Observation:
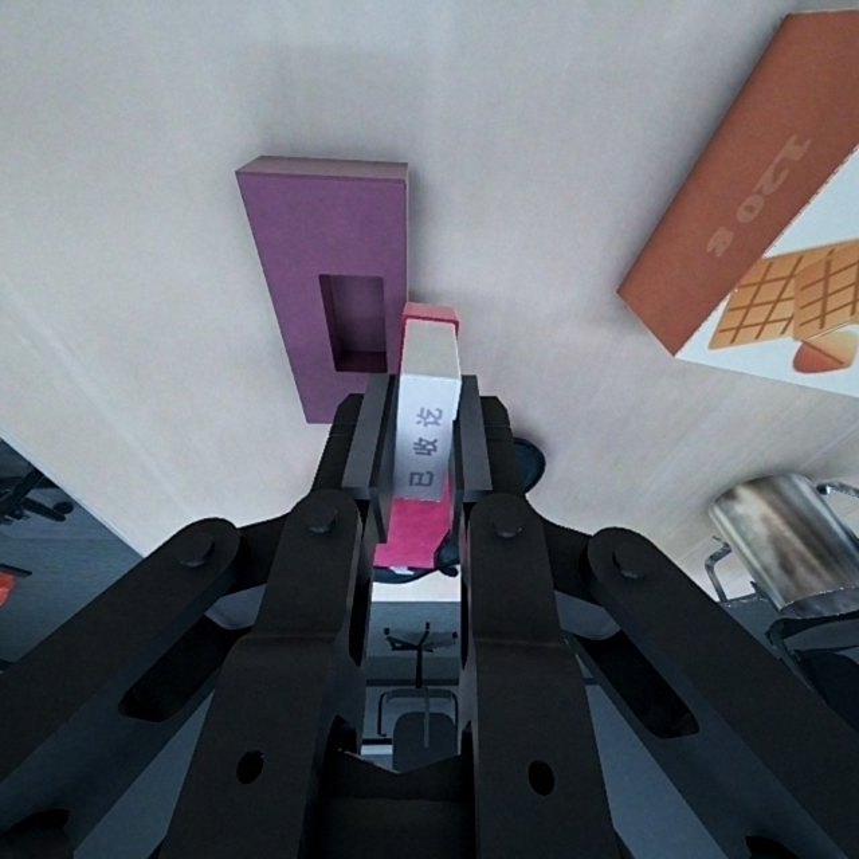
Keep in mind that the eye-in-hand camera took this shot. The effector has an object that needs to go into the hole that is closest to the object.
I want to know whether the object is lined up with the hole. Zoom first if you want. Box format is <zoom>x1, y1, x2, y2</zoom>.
<zoom>250, 220, 640, 610</zoom>
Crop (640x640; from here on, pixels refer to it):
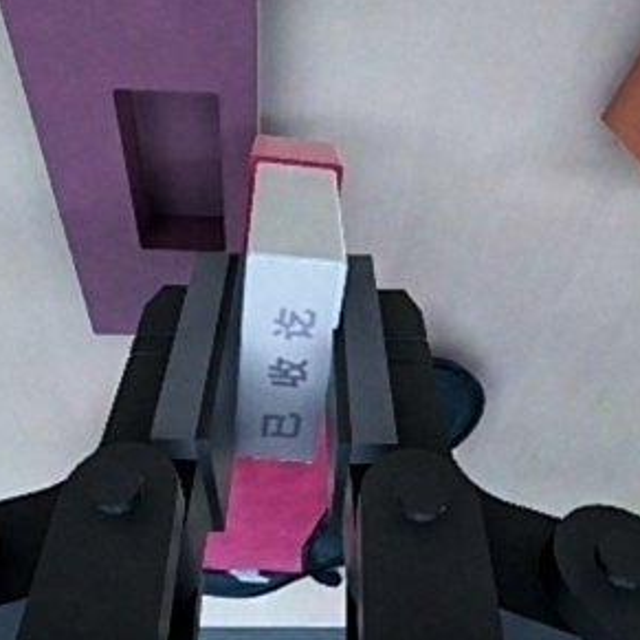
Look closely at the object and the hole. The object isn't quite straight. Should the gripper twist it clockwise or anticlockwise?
anticlockwise
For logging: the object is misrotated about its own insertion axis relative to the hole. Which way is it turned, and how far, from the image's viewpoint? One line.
clockwise 4 degrees
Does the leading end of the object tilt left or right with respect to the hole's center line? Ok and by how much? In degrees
3° right
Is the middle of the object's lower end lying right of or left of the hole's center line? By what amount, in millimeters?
27.8 mm right
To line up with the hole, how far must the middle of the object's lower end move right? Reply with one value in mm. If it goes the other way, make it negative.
-27.8
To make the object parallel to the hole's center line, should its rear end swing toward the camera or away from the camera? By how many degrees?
16° away
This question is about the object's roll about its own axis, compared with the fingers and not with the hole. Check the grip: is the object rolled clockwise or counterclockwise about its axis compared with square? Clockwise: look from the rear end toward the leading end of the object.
clockwise
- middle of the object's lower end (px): (287, 223)
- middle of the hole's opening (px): (175, 179)
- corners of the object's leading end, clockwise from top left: (256, 133), (336, 143), (314, 300), (244, 293)
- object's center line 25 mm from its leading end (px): (286, 262)
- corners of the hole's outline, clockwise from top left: (111, 88), (218, 92), (226, 251), (140, 249)
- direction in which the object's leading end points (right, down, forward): [0.00, -0.49, 0.87]
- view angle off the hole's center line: 32°
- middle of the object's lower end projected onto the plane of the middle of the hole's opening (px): (287, 186)
